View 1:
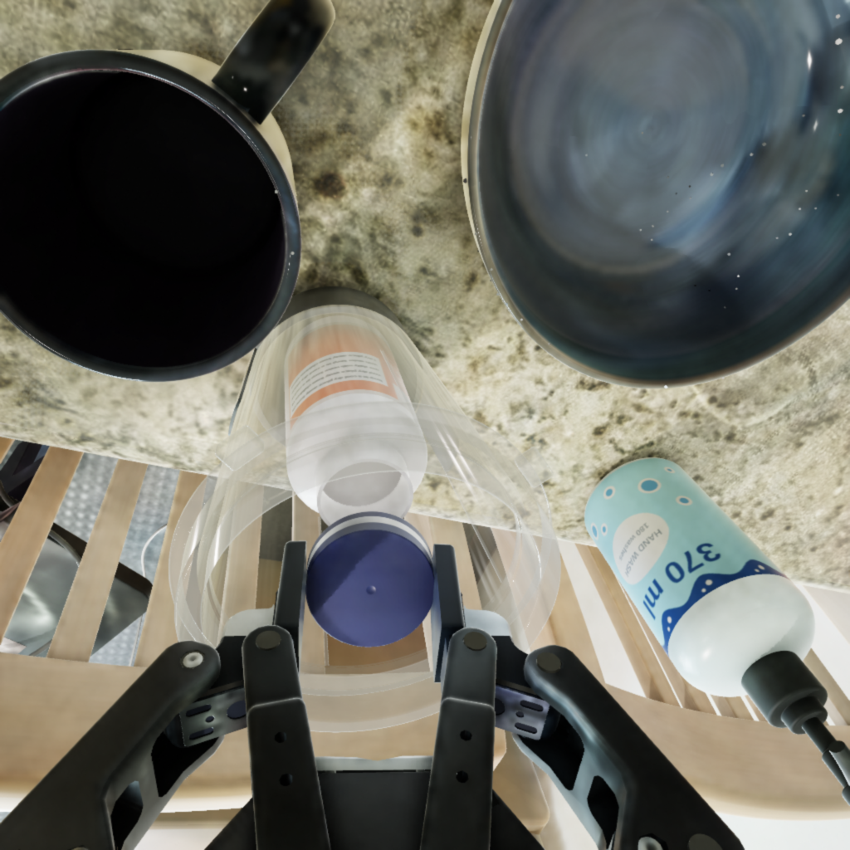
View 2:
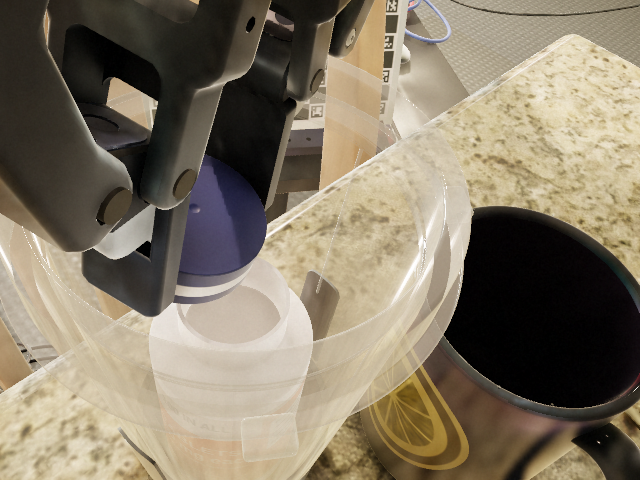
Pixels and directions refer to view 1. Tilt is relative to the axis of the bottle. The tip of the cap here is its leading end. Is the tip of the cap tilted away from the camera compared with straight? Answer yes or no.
yes

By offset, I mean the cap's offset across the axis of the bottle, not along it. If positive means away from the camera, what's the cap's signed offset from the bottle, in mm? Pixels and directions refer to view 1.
+16.7 mm

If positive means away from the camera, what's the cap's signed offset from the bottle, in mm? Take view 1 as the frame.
+16.7 mm

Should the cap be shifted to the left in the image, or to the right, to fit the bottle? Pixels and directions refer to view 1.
It should be shifted to the right.

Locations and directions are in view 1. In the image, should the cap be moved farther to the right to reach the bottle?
Yes

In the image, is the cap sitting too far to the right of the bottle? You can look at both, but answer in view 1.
No

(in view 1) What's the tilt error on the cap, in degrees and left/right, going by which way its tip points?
3.7° right

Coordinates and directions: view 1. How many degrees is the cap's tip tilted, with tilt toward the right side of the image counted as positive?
3.7°

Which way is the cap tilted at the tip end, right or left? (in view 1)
Right
